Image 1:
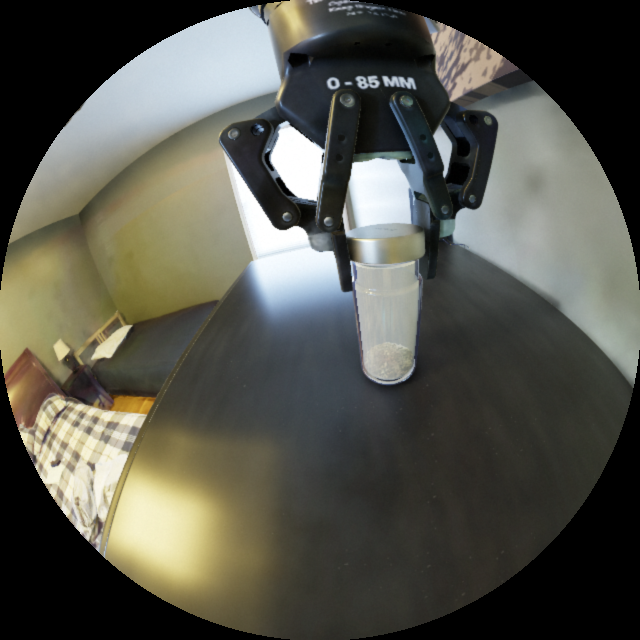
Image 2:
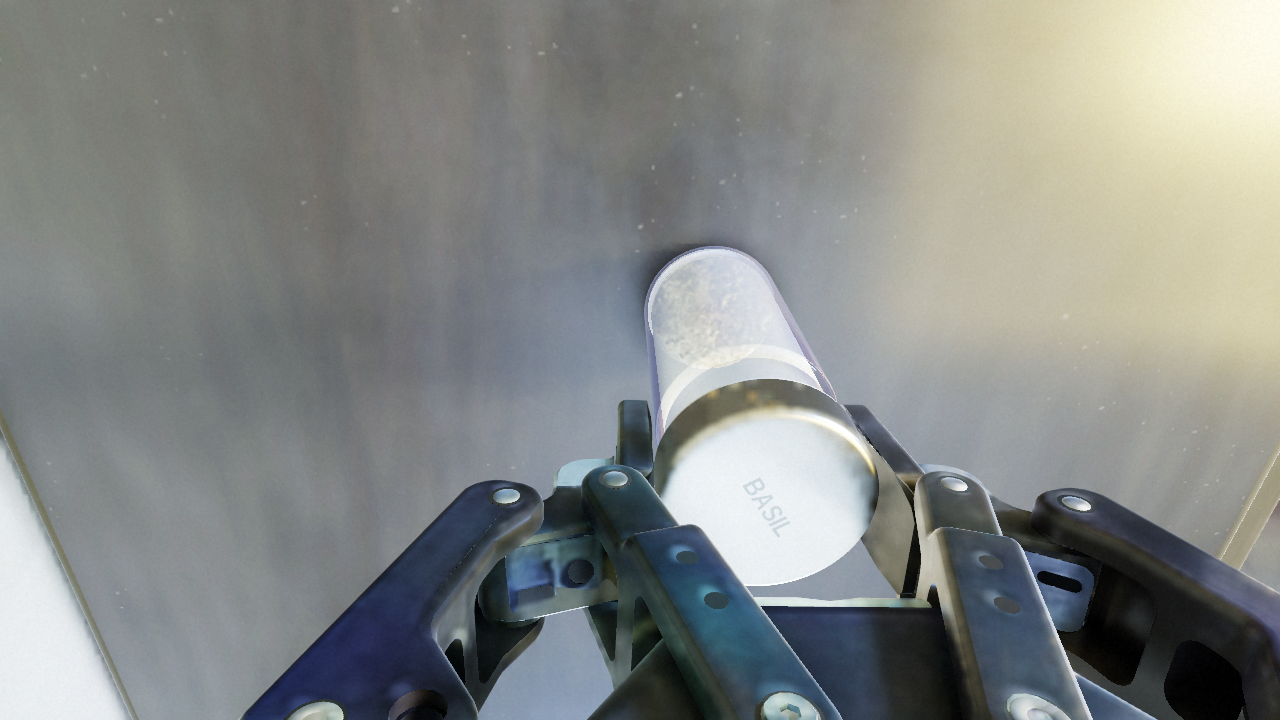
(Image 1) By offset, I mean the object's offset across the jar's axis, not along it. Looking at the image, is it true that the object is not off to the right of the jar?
No
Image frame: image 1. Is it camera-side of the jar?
Yes.
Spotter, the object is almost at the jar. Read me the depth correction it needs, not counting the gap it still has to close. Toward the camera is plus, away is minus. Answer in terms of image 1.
-0.6 mm
